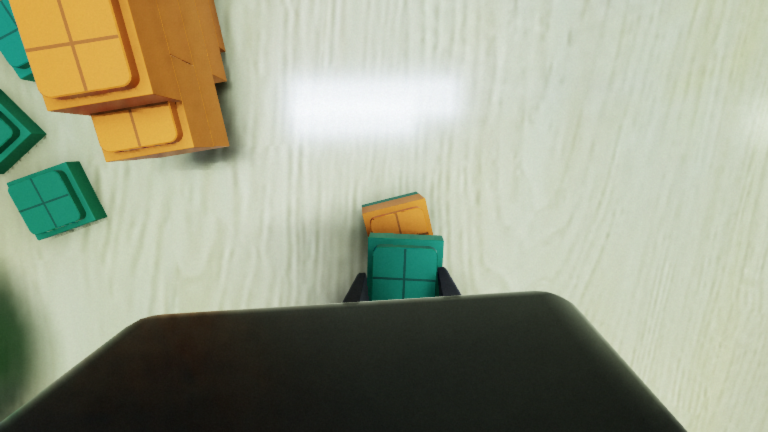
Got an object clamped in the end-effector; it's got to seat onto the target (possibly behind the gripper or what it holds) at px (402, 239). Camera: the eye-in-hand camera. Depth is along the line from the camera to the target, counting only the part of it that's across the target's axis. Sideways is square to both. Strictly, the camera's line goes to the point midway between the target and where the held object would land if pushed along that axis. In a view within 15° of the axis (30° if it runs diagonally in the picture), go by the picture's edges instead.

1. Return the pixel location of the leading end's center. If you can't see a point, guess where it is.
[404, 268]
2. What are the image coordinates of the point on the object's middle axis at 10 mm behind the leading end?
[404, 275]
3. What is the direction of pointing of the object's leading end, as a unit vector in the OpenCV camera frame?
[0.06, -0.18, 0.98]
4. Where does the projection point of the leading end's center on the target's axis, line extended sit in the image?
[405, 247]
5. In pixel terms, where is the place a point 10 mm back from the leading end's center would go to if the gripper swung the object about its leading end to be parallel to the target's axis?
[407, 275]
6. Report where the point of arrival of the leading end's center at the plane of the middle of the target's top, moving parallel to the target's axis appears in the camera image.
[400, 258]
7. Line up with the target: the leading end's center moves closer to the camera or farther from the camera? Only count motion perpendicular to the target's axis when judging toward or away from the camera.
closer
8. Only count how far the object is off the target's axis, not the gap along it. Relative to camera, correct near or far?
Near
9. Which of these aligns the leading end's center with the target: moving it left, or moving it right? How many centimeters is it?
0.4 cm right
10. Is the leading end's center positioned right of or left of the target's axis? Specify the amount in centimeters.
0.4 cm left
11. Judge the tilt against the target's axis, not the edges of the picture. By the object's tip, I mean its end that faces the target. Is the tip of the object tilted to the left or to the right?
The tip is tilted to the right.
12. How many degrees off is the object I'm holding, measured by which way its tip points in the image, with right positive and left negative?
7°
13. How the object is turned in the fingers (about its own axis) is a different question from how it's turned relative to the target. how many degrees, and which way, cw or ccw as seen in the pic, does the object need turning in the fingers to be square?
7° ccw
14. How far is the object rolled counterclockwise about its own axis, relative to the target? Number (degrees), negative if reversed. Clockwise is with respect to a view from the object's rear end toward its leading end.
-15
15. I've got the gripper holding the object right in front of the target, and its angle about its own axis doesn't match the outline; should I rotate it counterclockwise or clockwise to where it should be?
Rotate it 15° counterclockwise.
